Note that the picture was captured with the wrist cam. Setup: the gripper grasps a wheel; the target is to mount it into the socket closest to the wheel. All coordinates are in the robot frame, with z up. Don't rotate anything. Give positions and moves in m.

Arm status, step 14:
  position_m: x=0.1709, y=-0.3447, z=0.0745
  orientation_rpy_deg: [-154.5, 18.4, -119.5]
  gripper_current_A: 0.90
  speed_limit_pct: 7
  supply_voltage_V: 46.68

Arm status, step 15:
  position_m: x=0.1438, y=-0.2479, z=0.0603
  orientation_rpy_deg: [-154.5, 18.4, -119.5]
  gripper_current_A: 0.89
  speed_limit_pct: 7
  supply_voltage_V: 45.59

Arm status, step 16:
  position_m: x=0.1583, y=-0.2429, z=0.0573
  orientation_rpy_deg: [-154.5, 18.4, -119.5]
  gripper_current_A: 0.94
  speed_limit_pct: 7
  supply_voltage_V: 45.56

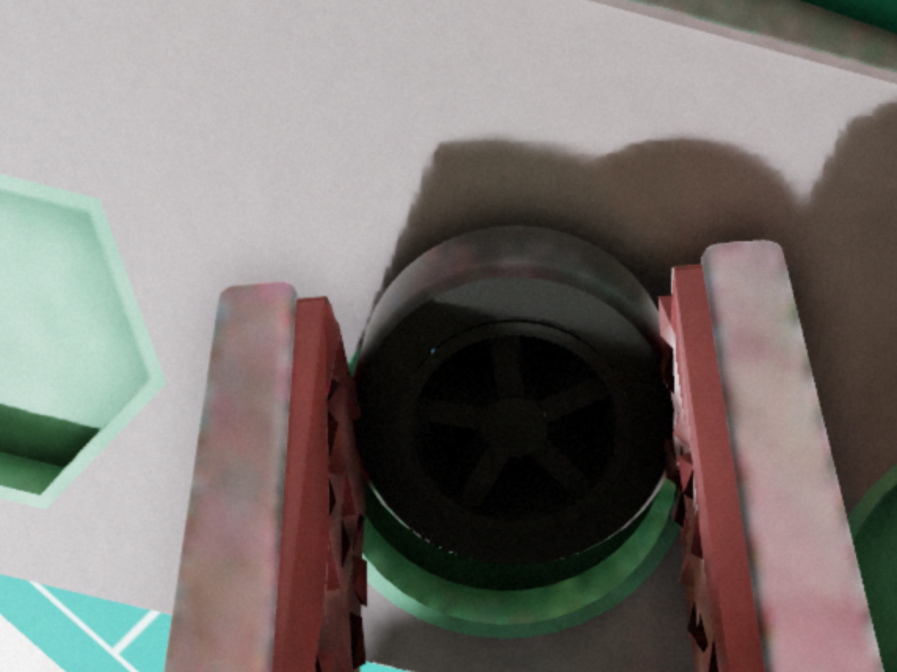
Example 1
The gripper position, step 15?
x=0.1438, y=-0.2479, z=0.0603
